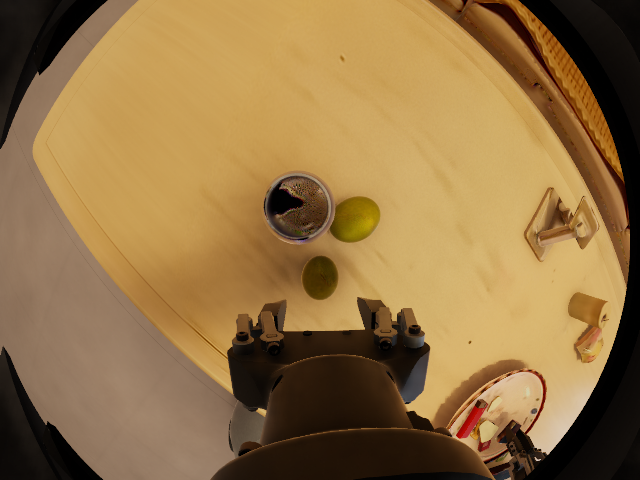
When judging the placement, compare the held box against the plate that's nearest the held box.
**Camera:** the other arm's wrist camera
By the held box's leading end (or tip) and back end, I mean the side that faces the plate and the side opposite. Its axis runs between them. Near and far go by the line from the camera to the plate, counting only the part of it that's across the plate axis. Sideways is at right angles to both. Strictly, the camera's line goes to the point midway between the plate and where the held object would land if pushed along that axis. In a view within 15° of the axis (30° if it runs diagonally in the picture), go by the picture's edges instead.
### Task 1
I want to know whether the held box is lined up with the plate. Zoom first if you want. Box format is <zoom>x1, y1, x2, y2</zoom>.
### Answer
<zoom>370, 260, 590, 480</zoom>
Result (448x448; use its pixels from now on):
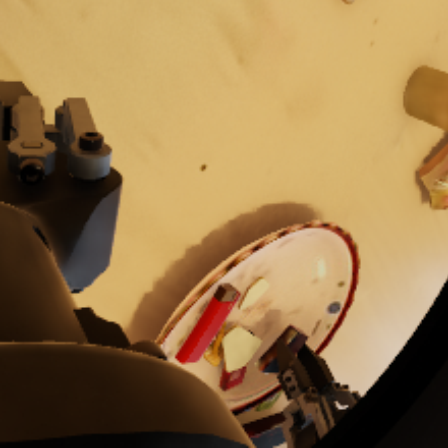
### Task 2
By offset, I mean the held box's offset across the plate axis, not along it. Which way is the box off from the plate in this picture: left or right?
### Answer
right
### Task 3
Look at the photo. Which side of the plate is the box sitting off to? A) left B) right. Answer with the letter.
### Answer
B
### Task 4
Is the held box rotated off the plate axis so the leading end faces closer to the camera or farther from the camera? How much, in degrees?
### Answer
0 deg
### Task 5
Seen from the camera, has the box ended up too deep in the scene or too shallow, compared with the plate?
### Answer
Too deep
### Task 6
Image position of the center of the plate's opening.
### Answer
(260, 336)
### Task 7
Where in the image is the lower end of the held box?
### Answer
(279, 346)
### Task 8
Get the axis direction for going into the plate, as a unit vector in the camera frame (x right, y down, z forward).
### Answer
[-0.02, -0.08, 1.00]
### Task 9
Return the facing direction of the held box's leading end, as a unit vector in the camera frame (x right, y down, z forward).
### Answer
[-0.02, -0.09, 1.00]
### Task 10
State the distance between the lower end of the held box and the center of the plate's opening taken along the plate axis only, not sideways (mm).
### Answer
4.9 mm
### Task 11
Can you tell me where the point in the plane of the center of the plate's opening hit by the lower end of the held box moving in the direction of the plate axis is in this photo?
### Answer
(276, 343)
